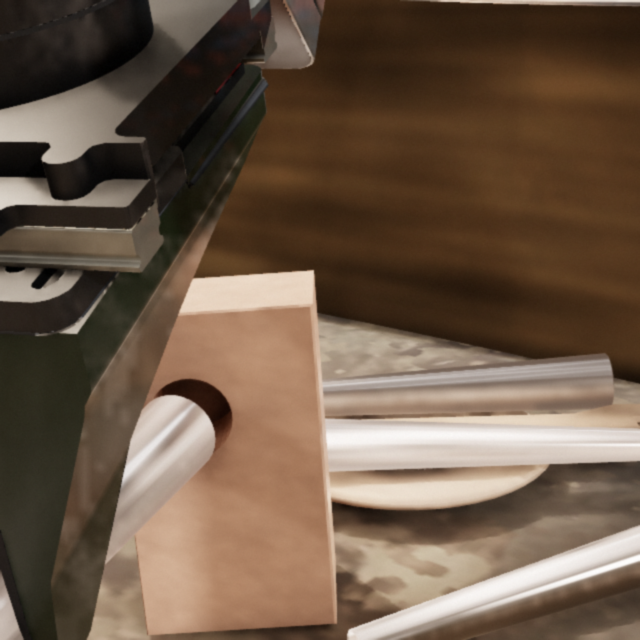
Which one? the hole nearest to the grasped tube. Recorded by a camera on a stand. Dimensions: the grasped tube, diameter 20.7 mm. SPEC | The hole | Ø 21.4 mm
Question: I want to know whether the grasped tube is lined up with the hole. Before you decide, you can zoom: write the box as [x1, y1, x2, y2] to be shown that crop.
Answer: [90, 360, 260, 530]
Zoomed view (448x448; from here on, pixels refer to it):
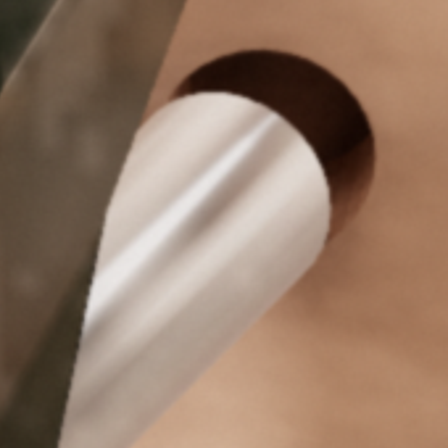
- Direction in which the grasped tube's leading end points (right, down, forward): [0.27, -0.30, 0.92]
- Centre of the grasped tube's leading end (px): (229, 193)

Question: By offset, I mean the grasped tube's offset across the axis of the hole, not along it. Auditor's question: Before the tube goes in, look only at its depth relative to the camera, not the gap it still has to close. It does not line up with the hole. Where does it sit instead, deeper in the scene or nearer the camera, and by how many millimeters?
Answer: Deeper in the scene, 2.7 mm

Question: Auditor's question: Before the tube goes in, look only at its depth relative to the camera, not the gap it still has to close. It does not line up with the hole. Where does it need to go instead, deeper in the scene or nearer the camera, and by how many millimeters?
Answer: Nearer the camera, 2.7 mm

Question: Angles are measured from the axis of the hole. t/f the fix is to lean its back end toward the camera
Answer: true
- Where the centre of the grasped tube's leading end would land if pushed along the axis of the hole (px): (236, 173)

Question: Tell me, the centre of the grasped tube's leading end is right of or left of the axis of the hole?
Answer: Left

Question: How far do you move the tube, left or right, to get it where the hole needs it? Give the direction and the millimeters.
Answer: 2.0 mm right
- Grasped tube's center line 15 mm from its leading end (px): (164, 258)
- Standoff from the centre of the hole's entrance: 5.2 mm
